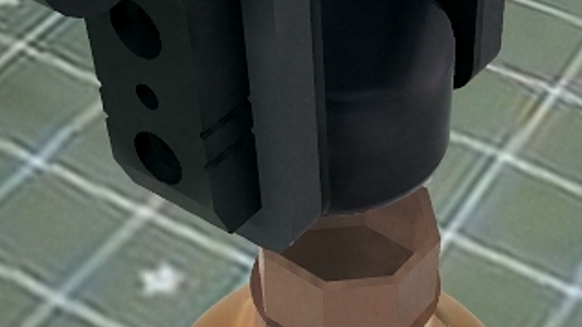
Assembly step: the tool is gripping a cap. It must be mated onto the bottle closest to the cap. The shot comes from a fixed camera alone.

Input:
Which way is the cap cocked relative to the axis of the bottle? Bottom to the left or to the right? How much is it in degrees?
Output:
right, 2.9°
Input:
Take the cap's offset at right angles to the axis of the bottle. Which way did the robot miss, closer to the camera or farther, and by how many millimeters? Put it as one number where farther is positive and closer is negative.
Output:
+1.5 mm
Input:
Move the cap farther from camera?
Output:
No
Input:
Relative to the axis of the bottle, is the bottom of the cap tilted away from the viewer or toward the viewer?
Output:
toward
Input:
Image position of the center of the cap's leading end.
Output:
(329, 142)
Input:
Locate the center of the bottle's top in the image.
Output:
(347, 221)
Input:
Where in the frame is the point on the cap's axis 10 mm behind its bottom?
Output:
(327, 77)
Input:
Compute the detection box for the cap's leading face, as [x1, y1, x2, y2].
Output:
[209, 71, 448, 223]
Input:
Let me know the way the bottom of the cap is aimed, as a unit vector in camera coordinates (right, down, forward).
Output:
[-0.02, 0.74, 0.67]
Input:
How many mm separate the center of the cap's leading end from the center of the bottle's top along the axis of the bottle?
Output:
12.4 mm
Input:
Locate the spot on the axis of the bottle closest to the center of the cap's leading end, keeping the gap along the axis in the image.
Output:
(350, 151)
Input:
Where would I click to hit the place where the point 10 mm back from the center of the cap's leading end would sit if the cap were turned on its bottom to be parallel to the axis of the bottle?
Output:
(331, 80)
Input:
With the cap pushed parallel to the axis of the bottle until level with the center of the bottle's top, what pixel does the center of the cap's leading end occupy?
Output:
(327, 212)
